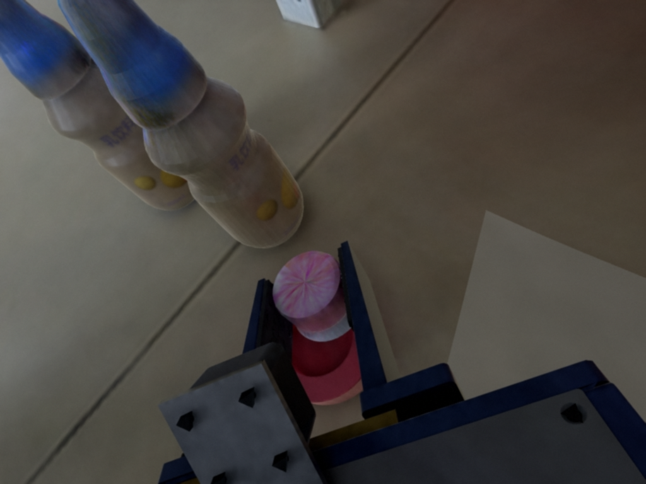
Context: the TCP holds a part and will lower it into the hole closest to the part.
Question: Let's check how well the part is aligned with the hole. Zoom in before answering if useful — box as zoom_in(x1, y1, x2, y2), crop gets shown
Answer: zoom_in(230, 180, 460, 410)
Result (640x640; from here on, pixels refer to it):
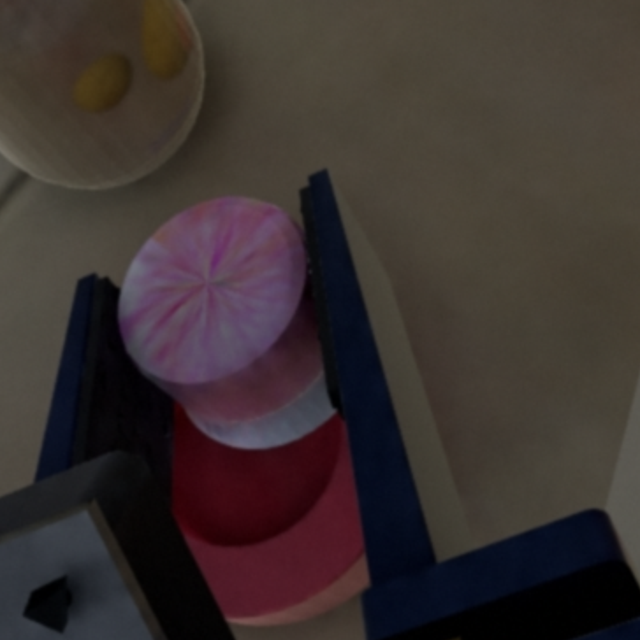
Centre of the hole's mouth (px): [236, 434]
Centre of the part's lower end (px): [269, 345]
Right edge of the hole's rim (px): [341, 426]
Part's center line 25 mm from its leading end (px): [208, 283]
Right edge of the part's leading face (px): [370, 330]
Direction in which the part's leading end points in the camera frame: [0.41, 0.53, 0.75]
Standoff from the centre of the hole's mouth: 0.017 m
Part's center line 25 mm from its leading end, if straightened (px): [223, 301]
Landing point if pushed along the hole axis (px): [295, 371]
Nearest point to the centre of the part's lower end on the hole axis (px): [205, 413]
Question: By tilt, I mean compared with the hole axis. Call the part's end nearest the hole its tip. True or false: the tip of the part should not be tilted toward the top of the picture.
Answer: False
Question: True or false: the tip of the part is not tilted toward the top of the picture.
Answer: True
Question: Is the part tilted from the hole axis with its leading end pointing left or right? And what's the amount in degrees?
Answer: Right, 6°
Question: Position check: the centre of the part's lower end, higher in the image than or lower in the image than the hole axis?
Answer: Higher
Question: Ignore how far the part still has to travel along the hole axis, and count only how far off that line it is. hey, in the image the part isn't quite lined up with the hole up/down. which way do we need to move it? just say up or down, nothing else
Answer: down
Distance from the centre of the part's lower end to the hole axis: 0.017 m
